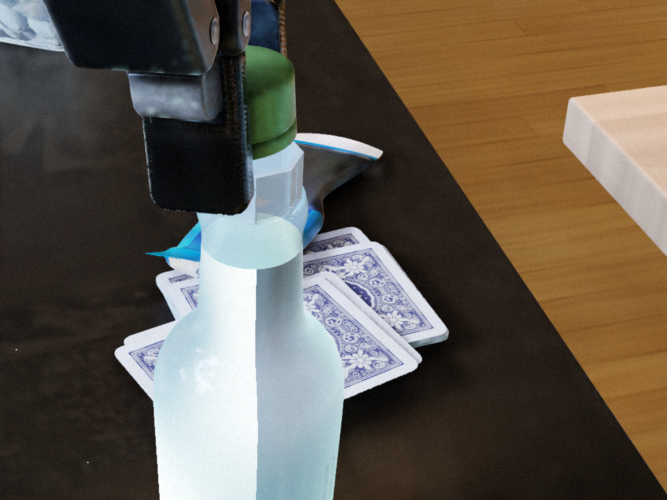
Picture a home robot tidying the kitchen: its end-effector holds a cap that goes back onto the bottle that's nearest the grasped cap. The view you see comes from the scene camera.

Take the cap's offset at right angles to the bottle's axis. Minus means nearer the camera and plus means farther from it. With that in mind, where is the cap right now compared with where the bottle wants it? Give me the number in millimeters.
-1.5 mm
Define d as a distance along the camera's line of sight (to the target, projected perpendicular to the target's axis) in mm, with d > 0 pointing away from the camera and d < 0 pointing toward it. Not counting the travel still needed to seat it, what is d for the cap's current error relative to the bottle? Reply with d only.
-1.5
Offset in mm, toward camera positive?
1.5 mm
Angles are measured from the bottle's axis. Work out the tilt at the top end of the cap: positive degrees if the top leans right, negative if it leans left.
-4°
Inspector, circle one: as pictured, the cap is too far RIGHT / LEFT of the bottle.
Left
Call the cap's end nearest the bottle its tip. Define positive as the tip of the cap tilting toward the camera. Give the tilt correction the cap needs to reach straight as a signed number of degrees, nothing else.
-4
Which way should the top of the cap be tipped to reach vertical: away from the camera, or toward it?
toward
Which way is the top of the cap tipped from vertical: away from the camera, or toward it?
away
